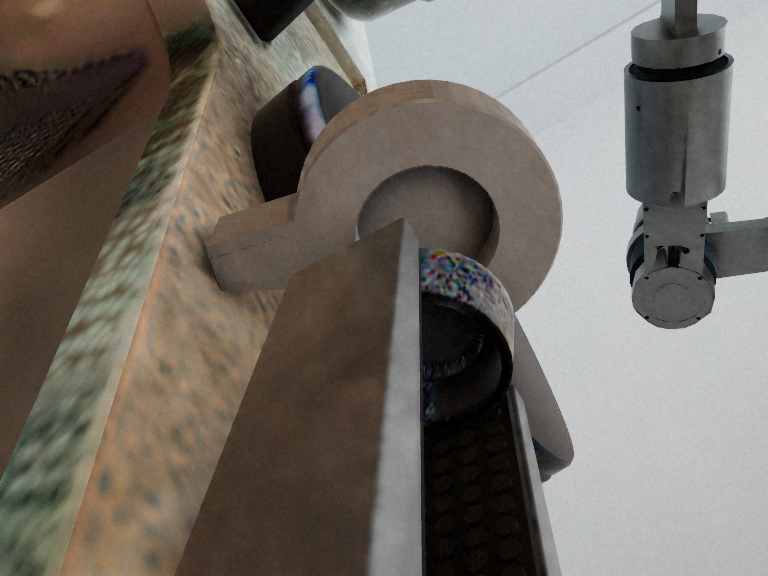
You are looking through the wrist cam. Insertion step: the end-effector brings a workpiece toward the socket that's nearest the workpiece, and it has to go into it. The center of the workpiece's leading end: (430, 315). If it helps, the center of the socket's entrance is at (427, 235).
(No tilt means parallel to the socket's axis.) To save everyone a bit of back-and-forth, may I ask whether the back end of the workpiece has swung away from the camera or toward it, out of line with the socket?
Away

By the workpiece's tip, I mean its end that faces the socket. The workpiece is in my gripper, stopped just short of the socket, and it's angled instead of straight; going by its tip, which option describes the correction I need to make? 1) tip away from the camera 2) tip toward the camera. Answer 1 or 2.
1

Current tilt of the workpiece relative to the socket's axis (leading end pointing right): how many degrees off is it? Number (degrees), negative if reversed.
11

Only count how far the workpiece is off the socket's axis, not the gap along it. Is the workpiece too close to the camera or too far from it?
Too far

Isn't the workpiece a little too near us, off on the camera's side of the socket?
No

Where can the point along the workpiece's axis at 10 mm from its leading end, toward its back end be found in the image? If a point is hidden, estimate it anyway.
(424, 352)

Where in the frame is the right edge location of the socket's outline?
(500, 223)

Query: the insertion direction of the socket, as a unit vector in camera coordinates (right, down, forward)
[-0.02, -0.50, 0.87]

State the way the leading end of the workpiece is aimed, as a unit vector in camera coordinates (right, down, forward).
[0.15, -0.58, 0.80]

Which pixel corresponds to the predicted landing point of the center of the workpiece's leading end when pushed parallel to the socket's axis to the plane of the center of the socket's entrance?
(420, 242)

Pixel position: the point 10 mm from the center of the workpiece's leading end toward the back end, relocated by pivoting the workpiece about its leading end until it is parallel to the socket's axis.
(435, 347)

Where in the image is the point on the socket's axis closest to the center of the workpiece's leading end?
(439, 306)
